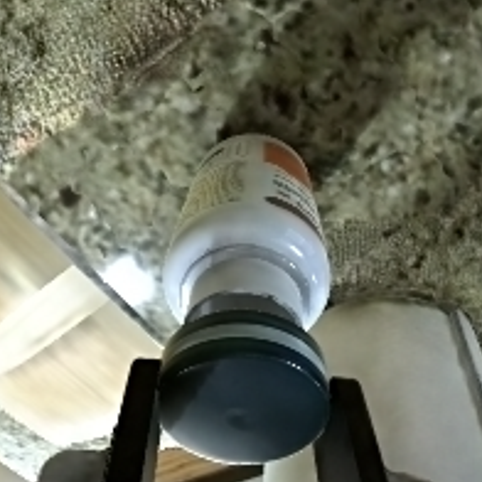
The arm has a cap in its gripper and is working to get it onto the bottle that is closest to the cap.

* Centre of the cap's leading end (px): (242, 374)
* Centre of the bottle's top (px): (242, 339)
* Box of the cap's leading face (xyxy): [160, 307, 325, 426]
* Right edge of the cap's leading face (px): (325, 378)
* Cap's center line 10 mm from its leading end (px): (241, 406)
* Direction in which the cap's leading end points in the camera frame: [0.03, -0.65, 0.76]
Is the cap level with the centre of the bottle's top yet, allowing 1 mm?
No
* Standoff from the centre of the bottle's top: 11.1 mm
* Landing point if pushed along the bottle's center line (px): (244, 343)
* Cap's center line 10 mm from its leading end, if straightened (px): (241, 406)
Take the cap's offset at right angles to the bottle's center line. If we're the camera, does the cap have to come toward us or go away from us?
toward us
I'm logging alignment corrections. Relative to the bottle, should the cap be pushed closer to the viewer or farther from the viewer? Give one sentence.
It should be pushed closer to the viewer.
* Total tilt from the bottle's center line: 1 deg
